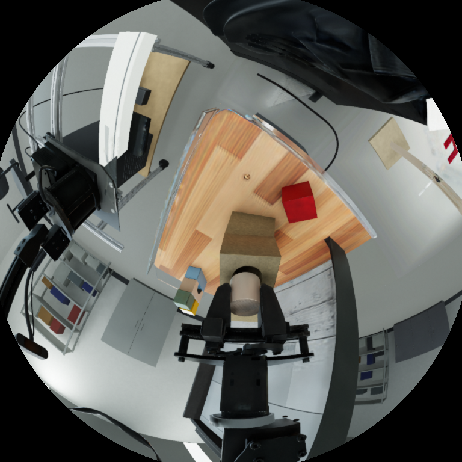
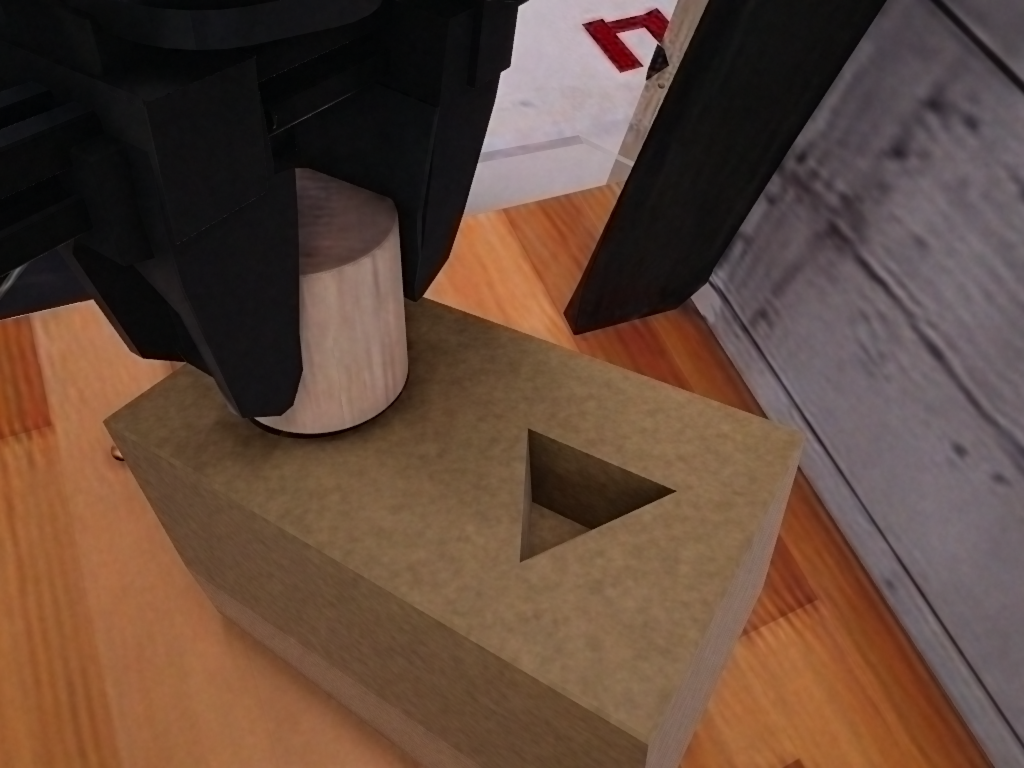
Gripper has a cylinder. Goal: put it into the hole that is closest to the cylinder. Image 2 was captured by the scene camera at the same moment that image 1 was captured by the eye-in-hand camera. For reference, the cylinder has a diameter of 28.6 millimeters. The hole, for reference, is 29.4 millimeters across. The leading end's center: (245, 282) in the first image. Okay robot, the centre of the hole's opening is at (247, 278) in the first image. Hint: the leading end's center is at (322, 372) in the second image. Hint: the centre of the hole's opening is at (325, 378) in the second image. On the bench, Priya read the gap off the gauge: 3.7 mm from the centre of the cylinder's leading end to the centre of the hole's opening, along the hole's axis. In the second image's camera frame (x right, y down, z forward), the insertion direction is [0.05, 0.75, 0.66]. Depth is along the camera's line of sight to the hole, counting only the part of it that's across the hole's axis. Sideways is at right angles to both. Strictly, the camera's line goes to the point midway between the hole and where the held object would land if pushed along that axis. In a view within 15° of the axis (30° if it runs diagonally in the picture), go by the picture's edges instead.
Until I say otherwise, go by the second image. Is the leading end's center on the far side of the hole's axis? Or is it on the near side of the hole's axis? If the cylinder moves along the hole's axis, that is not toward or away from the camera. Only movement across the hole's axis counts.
near side
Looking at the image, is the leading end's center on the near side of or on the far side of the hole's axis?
near side
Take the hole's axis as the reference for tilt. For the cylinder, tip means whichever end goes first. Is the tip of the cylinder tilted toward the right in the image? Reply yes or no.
no
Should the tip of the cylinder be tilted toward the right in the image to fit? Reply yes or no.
yes
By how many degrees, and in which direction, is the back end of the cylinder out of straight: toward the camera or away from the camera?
4.3°, toward the camera
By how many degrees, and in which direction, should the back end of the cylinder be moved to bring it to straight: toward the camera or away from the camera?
4.3°, away from the camera
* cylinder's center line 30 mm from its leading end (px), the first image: (245, 308)
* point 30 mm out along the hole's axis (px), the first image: (247, 301)
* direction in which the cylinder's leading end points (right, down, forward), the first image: [0.06, -0.51, 0.86]
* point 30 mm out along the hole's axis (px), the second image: (281, 225)
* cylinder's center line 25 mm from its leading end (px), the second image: (300, 247)
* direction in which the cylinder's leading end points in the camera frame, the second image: [-0.05, 0.72, 0.69]
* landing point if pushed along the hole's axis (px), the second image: (327, 388)
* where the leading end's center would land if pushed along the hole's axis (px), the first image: (245, 279)
